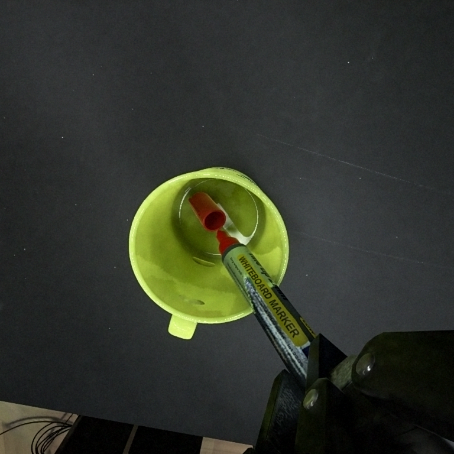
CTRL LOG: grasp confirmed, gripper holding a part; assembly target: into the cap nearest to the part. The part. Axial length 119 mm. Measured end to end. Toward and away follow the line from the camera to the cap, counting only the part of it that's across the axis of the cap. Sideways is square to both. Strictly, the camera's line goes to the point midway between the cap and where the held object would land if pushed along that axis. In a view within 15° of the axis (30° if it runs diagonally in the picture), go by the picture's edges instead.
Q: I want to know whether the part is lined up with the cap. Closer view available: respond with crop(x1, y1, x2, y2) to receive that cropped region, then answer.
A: crop(170, 200, 270, 300)
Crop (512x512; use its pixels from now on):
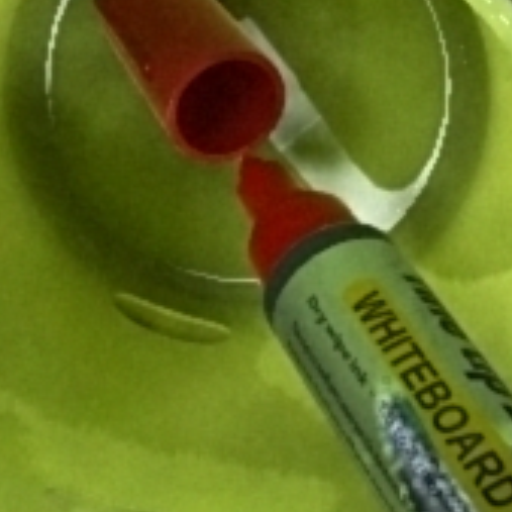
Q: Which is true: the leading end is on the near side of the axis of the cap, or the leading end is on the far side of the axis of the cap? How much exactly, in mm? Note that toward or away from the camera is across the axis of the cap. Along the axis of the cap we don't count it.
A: 0 mm
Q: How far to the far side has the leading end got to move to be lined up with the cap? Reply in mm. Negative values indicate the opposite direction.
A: 0
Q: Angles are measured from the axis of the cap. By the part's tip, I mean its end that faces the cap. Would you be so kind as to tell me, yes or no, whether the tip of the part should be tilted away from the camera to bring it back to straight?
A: Yes
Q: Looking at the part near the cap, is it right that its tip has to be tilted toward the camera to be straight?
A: No
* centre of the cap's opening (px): x=227, y=108
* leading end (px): x=245, y=158
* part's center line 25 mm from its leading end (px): x=323, y=271
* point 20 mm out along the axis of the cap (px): x=284, y=182
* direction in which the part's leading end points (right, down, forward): [-0.40, -0.53, 0.75]
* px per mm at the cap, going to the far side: 5.7
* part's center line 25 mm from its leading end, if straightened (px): x=323, y=264
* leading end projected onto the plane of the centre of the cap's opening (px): x=216, y=119
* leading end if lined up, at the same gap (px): x=257, y=146
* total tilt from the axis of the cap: 3 degrees
